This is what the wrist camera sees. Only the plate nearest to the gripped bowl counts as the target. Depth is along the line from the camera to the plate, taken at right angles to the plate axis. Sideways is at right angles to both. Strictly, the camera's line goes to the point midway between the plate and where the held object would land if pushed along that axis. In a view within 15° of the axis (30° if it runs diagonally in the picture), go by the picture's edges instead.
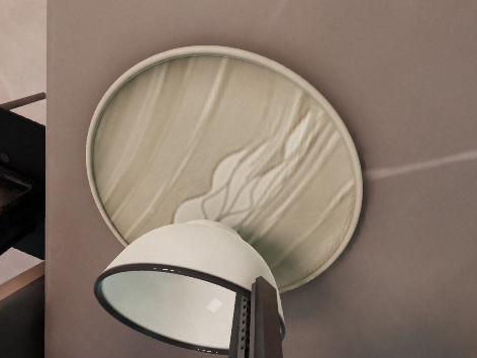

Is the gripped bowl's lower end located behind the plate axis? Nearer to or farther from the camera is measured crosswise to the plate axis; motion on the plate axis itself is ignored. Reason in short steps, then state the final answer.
Leading end at (211, 240), plate at (214, 200)
Gap along the axis ≈ 15.7 mm
Pushed straight in, it lands at (216, 227)
Its miss has a component of 23.8 px away from the viewer
Scale that way ≈ 1.07 px/mm
Offset = 23.8 / 1.07 = 22.2 mm
=> Yes
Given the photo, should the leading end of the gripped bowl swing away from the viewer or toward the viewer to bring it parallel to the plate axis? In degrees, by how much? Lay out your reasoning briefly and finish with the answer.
If it were straight, the gripped bowl would be seen about 42° from end-on
It's seen about 57° from end-on
Its rear end leans 57 - 42 = 15° away from the viewer, so its leading end points toward the viewer
=> 15 degrees away
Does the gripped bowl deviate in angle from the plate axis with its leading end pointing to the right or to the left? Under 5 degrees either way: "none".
Left
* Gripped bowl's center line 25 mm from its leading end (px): (202, 270)
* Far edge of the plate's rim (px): (177, 282)
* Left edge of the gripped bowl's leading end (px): (179, 229)
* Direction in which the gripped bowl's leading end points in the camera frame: [0.18, -0.72, 0.67]
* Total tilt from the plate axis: 16 degrees
